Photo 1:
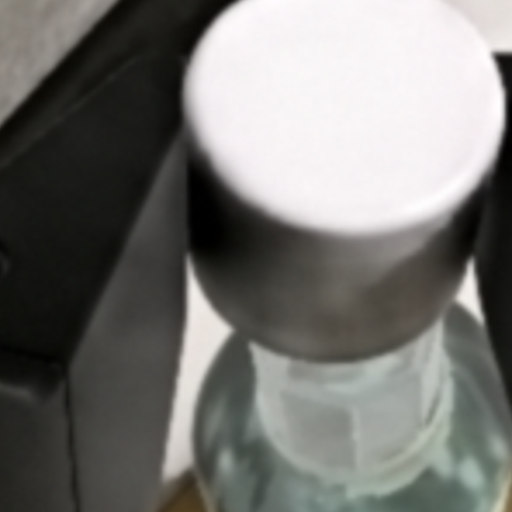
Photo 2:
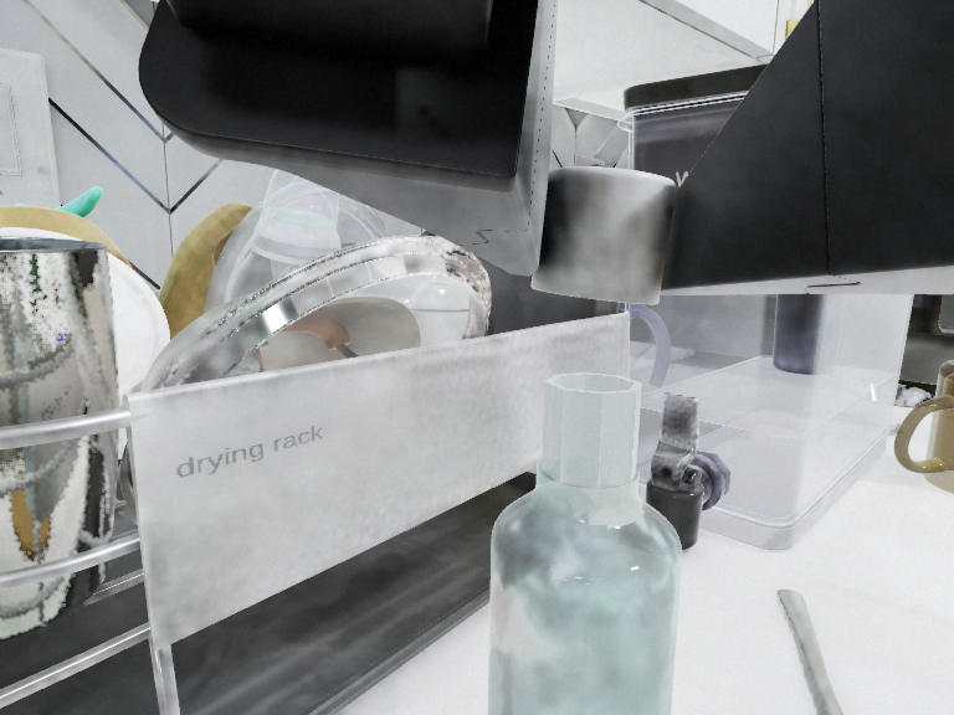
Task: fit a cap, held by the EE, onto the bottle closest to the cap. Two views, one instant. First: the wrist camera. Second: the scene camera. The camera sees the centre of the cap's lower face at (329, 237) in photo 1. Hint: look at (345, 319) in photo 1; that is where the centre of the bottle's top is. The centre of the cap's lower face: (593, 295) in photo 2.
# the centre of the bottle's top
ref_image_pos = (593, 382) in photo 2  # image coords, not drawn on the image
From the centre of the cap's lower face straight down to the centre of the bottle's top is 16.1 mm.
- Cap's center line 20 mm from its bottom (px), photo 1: (344, 96)
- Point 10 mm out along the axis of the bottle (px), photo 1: (341, 271)
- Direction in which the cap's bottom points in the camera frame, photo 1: [0.01, 0.68, 0.73]
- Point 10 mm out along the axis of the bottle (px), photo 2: (596, 329)
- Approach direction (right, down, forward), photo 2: [-0.02, 0.98, 0.18]
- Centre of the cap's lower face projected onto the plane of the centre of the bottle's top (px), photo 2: (589, 382)
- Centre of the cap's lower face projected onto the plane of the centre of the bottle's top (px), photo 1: (337, 319)

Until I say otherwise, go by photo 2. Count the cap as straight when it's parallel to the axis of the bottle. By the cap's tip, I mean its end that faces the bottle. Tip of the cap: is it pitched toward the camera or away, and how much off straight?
Toward, 2°

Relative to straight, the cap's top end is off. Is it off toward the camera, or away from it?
away

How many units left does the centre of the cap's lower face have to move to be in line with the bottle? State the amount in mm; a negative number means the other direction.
-0.8

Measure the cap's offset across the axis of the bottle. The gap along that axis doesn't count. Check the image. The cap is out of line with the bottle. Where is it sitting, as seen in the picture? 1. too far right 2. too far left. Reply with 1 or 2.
2

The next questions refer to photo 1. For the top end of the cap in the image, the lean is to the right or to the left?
right

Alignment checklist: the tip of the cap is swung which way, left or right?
left
